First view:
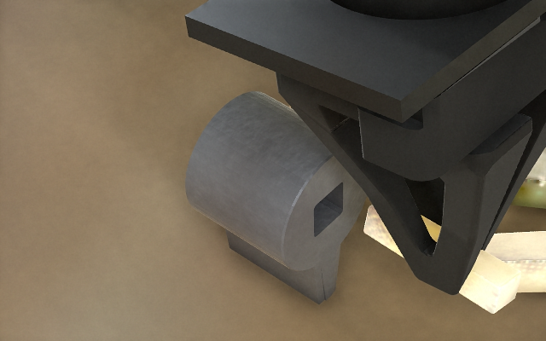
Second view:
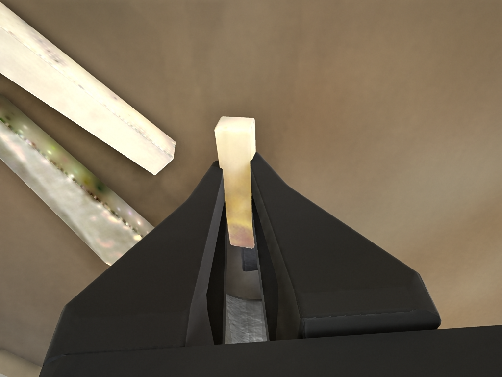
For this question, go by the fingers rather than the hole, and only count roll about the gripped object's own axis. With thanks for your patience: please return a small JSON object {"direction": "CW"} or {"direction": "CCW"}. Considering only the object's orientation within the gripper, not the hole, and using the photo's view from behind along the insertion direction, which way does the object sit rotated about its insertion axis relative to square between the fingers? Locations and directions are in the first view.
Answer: {"direction": "CW"}

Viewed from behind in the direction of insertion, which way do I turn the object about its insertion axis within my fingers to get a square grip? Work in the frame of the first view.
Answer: Anticlockwise

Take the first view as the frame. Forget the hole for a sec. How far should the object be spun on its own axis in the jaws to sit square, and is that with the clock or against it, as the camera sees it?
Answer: 11 degrees against the clock

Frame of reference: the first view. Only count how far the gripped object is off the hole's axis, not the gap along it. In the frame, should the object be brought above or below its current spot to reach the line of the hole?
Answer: Below

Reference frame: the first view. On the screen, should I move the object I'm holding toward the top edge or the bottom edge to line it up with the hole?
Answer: bottom

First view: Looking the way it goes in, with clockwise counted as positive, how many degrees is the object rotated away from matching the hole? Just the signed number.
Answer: +13
